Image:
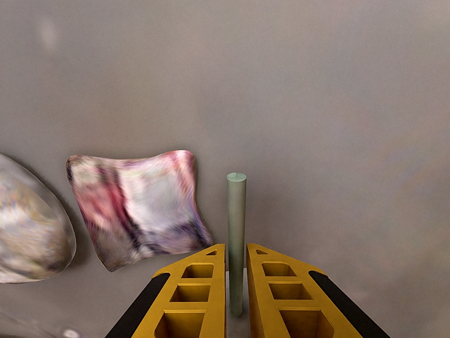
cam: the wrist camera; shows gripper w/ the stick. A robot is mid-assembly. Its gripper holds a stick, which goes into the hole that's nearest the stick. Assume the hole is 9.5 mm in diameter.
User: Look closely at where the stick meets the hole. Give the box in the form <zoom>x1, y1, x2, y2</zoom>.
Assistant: <zoom>190, 238, 290, 338</zoom>
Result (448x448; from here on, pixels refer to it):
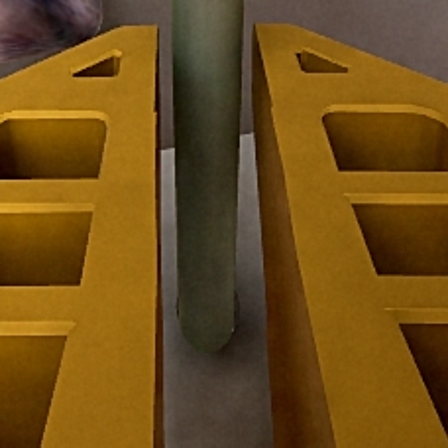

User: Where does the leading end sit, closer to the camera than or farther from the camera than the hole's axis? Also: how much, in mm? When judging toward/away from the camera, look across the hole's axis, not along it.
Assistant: 4 mm closer

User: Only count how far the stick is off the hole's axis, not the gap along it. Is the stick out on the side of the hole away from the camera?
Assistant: No

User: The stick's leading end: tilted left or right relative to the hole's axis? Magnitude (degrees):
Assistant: 1° left

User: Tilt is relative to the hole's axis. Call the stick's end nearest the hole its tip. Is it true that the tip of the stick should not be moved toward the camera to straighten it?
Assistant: No

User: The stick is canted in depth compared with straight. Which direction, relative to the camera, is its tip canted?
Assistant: Away from the camera

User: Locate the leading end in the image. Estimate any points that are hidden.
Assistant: [206, 318]

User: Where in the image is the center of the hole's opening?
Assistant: [208, 306]

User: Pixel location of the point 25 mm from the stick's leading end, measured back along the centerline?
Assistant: [206, 213]

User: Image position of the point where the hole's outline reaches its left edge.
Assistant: [175, 305]

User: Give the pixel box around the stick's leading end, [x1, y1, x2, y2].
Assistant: [178, 286, 233, 353]

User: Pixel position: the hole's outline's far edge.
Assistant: [207, 271]

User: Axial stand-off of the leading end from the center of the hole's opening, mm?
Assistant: 3 mm

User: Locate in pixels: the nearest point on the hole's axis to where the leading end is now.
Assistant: [207, 290]

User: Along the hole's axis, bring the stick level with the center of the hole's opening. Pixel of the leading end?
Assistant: [206, 334]
